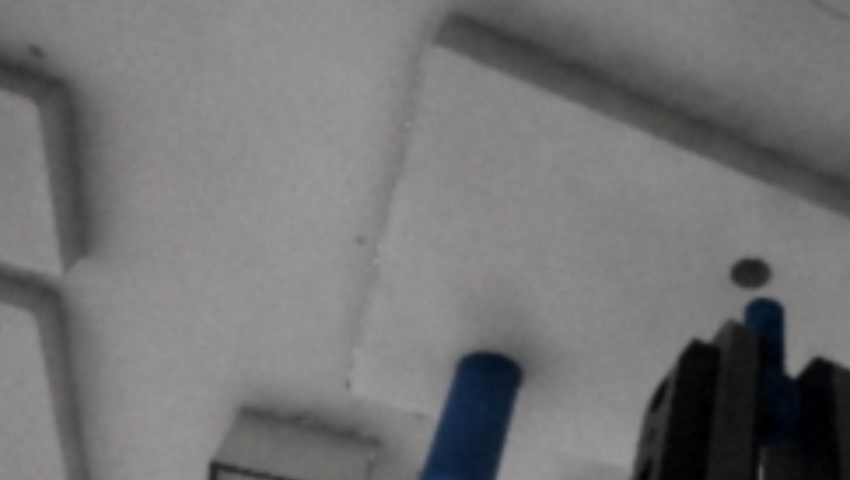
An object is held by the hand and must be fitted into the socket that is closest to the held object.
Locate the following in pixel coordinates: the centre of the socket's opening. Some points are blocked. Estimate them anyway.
(751, 274)
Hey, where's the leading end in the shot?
(764, 310)
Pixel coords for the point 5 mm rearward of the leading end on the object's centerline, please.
(763, 328)
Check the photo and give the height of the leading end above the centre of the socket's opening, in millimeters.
18
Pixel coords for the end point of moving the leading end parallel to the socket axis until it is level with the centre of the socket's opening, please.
(760, 252)
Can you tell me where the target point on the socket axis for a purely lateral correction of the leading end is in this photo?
(753, 332)
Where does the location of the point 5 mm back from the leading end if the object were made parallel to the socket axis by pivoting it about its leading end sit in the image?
(765, 328)
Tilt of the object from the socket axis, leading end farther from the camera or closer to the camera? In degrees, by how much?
Hard to tell from this view: probably between 29° closer and 5° farther. A closer look or another angle would help.
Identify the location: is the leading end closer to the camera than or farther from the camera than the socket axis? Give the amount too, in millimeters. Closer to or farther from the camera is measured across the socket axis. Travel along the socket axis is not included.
6 mm closer
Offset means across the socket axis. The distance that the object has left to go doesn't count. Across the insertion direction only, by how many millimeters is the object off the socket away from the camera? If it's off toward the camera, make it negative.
-6 mm
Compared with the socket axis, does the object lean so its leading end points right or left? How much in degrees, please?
Can't tell exactly from this view: probably between 13° left and 19° right. I'd look again from closer, or from another side.
